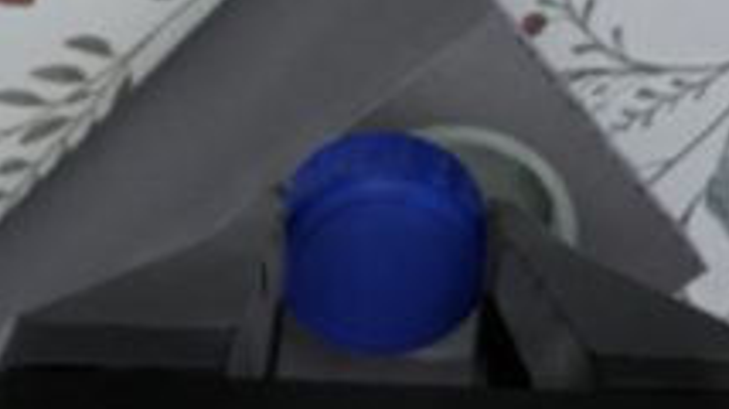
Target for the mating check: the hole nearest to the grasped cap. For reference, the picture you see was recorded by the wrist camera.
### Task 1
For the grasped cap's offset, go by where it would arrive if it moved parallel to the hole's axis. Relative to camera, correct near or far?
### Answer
Far
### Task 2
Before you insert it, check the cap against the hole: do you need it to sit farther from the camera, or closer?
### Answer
Farther
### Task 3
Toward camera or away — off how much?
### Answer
7.4 mm toward the camera.
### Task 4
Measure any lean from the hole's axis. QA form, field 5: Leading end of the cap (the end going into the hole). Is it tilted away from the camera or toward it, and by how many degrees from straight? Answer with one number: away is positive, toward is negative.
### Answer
-3°
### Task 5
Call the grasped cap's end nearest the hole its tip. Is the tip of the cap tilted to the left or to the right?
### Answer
The tip is tilted to the right.
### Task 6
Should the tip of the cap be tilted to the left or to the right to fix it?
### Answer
The tip should be tilted to the left.
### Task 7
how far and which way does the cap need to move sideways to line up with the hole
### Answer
8.1 mm right
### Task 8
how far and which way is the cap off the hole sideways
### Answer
8.1 mm left
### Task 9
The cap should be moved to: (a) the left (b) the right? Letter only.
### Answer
b
